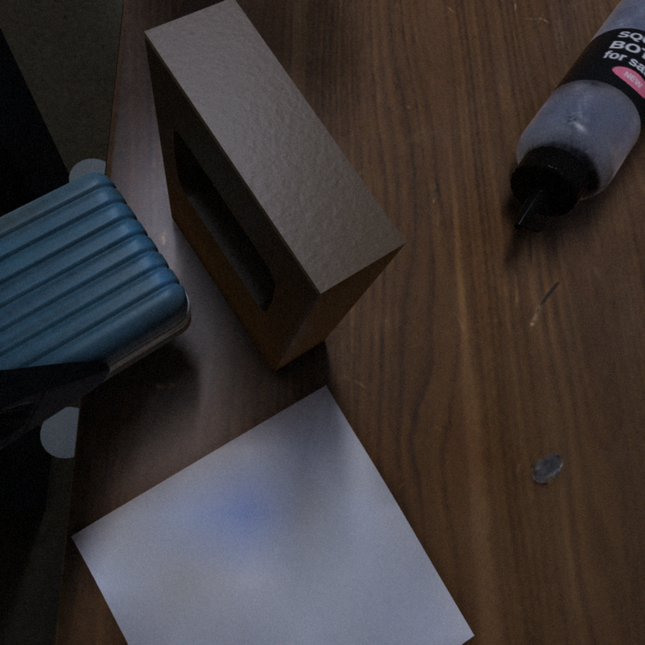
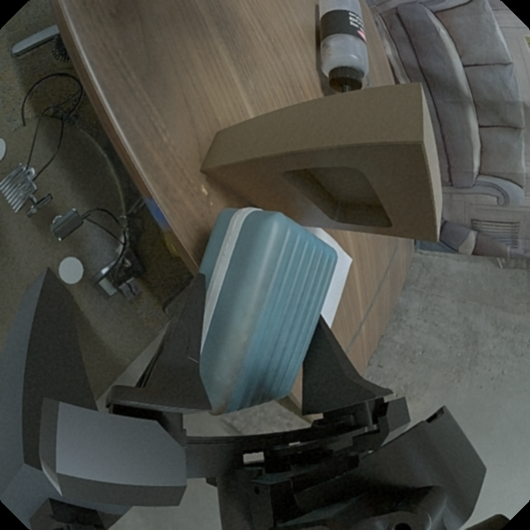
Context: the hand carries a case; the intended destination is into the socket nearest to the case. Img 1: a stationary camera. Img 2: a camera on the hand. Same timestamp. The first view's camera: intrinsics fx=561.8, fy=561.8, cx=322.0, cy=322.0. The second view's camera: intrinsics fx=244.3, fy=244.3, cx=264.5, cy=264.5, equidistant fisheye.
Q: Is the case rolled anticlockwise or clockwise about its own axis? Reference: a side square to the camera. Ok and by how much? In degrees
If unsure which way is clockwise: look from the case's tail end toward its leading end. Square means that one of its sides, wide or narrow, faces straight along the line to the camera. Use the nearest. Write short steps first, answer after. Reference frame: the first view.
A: Across its leading end, its midline runs from (118, 192) to (193, 304)
Square to the camera, that would run from (116, 185) to (192, 306)
So it's rolled about 21° anticlockwise
Answer: 21° anticlockwise
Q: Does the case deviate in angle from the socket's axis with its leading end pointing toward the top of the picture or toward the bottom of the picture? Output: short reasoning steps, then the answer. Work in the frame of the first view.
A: Leading end at (155, 247)
50 mm back along its center line: (54, 304)
If it were straight, that would be at (51, 301)
The difference has a component of 4.1 px toward the bottom of the picture
At about 2.38 px/mm, that's 4.1 / 2.38 = 1.7 mm
Its tail end leans asin(1.7 / 50) = 2° that way, so its leading end points toward the top of the picture
Answer: up
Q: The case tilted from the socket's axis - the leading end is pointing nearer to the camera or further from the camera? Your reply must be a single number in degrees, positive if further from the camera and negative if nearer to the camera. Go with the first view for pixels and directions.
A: -2
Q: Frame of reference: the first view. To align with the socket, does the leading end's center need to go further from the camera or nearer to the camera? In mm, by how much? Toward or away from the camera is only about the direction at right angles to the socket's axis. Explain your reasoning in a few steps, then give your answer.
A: The first view: leading end at (155, 247), socket at (222, 227)
The second view: leading end at (286, 226), socket at (343, 201)
Let g be the gap along the axis, d the offset away from the first view's camera, and s the offset downward in the first view
s ≈ -5.3 mm
In the first view it looks 31.4 mm out along the axis: 0.97 g + 0.23 d = 31.4
In the second view it looks -30.2 mm across the axis (right is positive): -0.99 d + 0.13 s = -30.2
Solving: g = 25.3 mm, d = 29.8 mm
Answer: 29.8 mm nearer
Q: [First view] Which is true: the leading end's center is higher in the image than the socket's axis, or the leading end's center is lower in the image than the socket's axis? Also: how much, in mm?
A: 5.3 mm higher
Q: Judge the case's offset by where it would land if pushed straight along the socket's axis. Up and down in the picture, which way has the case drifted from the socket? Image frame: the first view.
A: Up
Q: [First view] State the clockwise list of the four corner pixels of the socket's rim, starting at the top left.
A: (170, 120), (278, 282), (266, 317), (178, 183)
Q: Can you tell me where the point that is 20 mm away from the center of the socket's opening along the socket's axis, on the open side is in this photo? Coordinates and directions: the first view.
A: (180, 248)
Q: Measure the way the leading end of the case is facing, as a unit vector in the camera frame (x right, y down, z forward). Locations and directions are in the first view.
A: [0.81, -0.53, 0.26]
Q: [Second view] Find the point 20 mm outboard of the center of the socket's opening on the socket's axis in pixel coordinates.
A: (336, 231)
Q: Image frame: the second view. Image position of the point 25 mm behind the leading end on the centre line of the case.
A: (273, 265)
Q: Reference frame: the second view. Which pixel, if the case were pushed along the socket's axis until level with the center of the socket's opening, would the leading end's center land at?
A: (297, 189)
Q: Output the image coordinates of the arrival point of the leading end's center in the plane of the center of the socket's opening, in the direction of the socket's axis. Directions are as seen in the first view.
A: (203, 223)
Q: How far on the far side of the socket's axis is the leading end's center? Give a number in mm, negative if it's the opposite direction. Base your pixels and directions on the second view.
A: 1.7
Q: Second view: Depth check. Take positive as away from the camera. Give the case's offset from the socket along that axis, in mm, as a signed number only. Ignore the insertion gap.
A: +1.7
